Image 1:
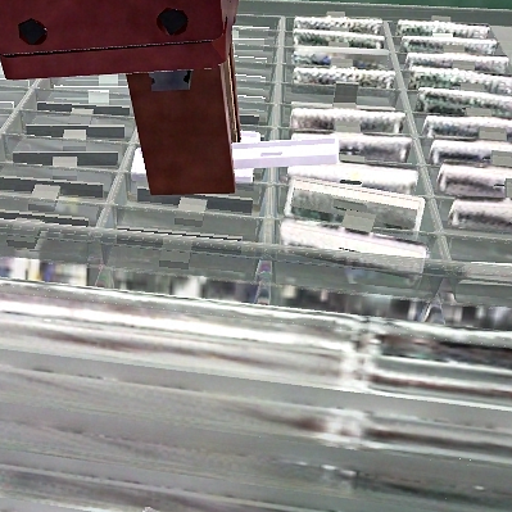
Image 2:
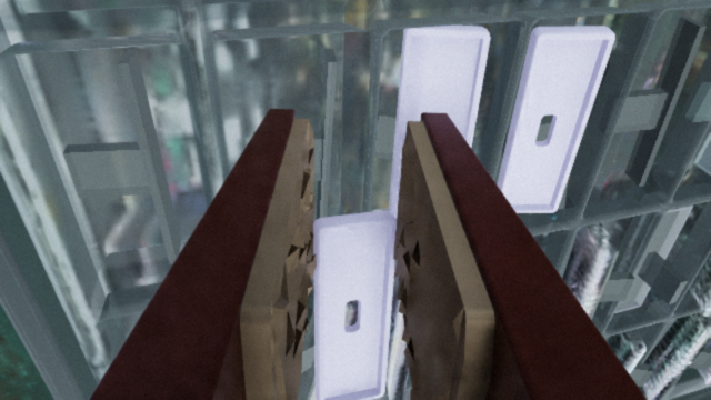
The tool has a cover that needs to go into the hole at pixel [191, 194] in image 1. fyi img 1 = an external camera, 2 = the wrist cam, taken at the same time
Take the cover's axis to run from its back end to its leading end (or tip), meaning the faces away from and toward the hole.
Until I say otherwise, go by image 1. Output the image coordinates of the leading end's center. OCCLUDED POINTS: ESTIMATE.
(271, 159)

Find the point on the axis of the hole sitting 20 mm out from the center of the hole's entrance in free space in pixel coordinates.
(195, 127)

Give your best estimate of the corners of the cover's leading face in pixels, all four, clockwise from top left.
(209, 154), (339, 147), (338, 164), (203, 171)

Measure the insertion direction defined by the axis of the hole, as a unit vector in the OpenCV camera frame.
[0.01, 0.88, 0.47]

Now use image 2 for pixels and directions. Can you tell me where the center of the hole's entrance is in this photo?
(296, 174)

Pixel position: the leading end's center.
(350, 310)

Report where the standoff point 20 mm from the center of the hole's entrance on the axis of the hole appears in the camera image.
(331, 265)

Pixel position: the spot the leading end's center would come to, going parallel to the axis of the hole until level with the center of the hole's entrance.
(333, 268)

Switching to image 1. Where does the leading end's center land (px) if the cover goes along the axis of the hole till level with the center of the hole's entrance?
(268, 191)

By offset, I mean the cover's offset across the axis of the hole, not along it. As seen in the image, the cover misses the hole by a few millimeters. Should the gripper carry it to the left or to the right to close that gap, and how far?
To the left, 21.2 mm

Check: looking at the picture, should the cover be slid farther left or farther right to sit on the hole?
Farther left

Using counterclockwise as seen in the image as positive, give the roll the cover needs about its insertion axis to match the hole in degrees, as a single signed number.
3

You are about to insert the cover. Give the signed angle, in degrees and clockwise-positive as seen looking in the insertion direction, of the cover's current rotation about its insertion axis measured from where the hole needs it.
+3°

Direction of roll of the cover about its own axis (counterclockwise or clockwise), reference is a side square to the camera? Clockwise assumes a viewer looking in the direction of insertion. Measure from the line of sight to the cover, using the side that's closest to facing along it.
clockwise

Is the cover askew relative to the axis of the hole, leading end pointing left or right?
right

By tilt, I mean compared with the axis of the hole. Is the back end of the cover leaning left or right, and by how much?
Left, 9°

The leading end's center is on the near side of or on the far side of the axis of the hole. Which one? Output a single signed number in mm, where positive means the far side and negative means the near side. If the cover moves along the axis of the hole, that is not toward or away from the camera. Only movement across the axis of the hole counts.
+5.4

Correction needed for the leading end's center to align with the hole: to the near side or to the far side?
near side

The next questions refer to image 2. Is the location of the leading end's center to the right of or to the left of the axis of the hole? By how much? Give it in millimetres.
0.2 mm right
